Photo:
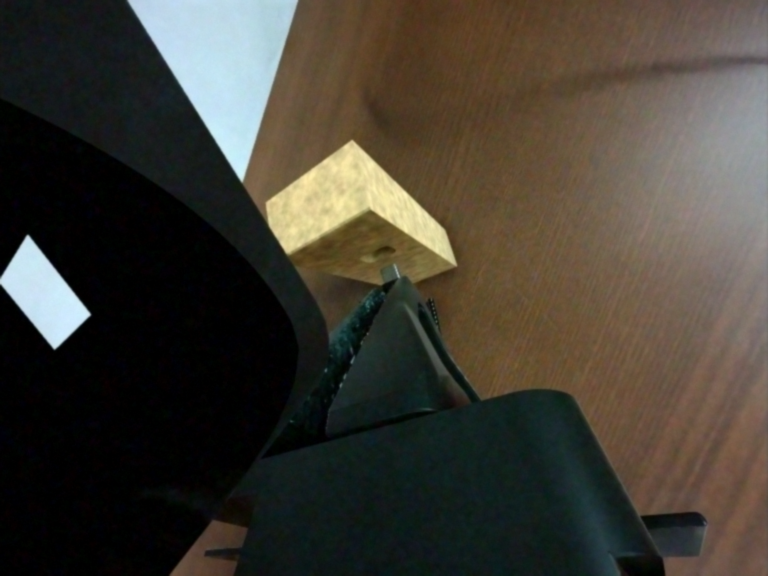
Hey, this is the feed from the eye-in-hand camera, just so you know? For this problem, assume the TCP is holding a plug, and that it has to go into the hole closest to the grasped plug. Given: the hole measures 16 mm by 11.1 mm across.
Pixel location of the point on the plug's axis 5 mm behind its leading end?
(391, 276)

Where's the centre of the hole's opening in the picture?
(378, 254)

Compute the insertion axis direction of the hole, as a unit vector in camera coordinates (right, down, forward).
[-0.24, -0.94, 0.25]

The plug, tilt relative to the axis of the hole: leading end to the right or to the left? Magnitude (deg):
left, 4.7°

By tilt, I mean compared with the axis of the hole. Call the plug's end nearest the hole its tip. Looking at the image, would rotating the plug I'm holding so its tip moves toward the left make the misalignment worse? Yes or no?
Yes

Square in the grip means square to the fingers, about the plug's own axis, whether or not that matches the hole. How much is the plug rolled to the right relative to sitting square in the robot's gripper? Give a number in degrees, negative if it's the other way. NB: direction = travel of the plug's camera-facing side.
14.6

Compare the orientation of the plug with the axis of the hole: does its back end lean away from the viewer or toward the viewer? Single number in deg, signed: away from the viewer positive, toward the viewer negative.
-3.0

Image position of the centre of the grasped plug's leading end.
(387, 267)

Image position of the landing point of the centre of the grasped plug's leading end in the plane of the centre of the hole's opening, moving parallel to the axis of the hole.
(384, 252)

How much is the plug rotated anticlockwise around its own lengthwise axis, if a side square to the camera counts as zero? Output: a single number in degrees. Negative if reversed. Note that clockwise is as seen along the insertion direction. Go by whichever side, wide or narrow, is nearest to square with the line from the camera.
7.0

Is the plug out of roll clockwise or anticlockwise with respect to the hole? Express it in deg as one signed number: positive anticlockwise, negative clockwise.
-16.0

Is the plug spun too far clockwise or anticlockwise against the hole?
clockwise

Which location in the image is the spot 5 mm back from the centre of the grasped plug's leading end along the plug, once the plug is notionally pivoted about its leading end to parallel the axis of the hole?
(390, 277)

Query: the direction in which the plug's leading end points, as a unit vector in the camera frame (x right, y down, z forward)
[-0.32, -0.90, 0.30]
